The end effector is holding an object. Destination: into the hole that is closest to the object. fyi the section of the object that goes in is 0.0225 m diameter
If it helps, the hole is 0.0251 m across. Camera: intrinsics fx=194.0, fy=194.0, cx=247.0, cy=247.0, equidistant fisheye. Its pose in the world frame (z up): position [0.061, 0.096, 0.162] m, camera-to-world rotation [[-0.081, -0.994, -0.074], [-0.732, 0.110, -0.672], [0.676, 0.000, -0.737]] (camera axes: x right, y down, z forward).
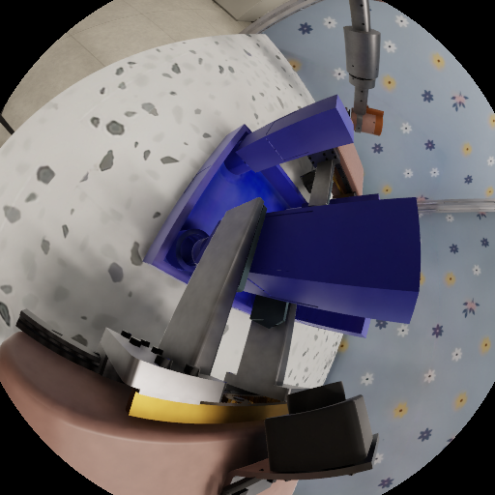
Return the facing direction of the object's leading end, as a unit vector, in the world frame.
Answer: [0.01, -0.01, -1.00]
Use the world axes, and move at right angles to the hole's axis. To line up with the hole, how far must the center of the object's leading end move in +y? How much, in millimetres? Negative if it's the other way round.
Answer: +2
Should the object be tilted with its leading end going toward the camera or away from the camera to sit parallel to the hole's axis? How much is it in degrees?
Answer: 0°
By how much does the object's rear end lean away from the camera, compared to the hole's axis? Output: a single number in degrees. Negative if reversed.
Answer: 0
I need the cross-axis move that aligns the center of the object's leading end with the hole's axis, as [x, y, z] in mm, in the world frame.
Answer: [2.1, 2.2, 0.0]
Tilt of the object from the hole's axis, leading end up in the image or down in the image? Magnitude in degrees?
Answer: Up, 1°
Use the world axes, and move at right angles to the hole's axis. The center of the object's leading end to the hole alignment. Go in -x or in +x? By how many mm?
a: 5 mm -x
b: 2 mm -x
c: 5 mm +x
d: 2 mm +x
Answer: d
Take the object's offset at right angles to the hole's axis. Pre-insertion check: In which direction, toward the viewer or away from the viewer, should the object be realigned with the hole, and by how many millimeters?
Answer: Toward the viewer, 3 mm
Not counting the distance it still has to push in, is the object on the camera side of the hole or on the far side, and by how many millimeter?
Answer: On the far side, 3 mm.
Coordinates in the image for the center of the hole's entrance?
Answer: x=195, y=250
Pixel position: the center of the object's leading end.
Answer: x=203, y=253
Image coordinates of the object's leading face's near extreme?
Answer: x=190, y=252
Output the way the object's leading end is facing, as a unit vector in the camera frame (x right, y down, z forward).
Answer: [-0.67, -0.01, 0.74]
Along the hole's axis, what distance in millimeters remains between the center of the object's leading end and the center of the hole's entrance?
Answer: 8 mm
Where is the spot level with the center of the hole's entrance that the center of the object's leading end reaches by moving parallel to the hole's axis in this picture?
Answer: x=198, y=252
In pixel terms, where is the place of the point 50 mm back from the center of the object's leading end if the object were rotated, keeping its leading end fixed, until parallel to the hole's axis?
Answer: x=252, y=255
